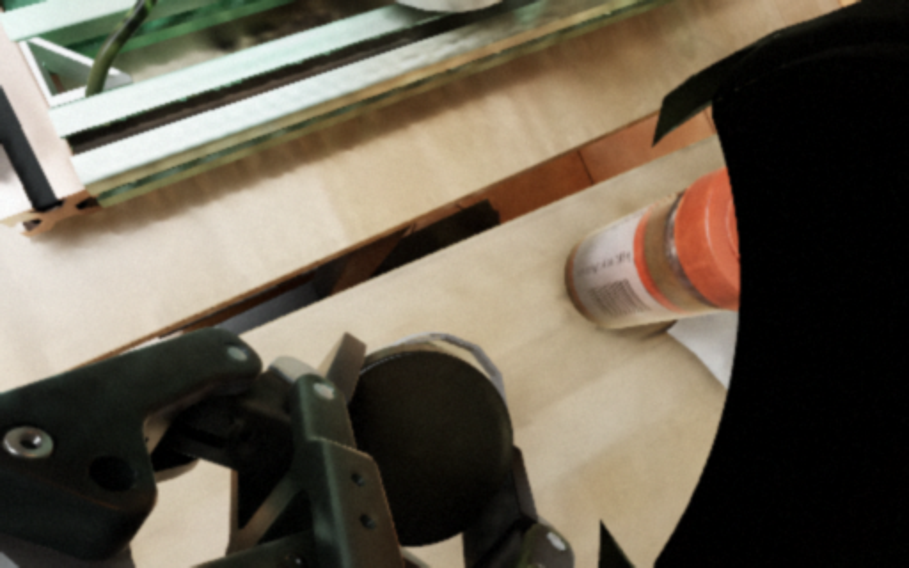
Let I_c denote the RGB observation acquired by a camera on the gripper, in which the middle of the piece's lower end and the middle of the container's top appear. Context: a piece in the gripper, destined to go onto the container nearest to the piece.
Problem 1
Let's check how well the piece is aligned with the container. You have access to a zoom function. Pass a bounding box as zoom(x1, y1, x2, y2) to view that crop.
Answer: zoom(220, 158, 630, 568)
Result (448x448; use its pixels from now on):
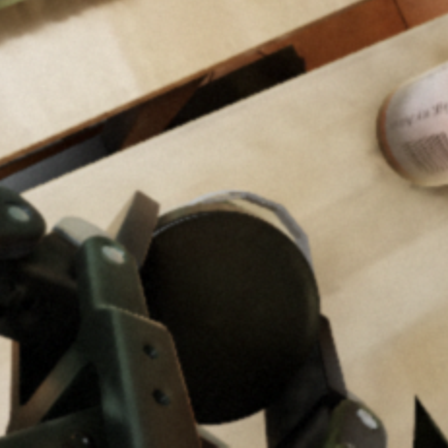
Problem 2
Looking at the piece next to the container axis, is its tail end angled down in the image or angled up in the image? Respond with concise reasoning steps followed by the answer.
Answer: Leading end at x=208, y=303
10 mm back along its center line: x=214, y=316
If it were straight, that would be at x=216, y=307
The difference has a component of 9.0 px down in the image
At about 4.4 px/mm, that's 9.0 / 4.4 = 2.0 mm
Its tail end leans asin(2.0 / 10) = 12° that way, so its leading end points up in the image
=> Down
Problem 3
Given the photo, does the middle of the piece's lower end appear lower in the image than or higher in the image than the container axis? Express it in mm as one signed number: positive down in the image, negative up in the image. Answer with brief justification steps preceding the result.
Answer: Leading end at x=208, y=303, container at x=241, y=269
Gap along the axis ≈ 23.5 mm
Pushed straight on, it lands at x=191, y=297
Its miss has a component of 27.0 px down in the image
Scale that way ≈ 3.6 px/mm
Offset = 27.0 / 3.6 = 7.5 mm
=> 7.5
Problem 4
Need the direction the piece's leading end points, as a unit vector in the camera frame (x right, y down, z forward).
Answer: [-0.21, -0.05, 0.98]
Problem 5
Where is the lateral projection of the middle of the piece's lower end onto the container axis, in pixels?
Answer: x=264, y=272
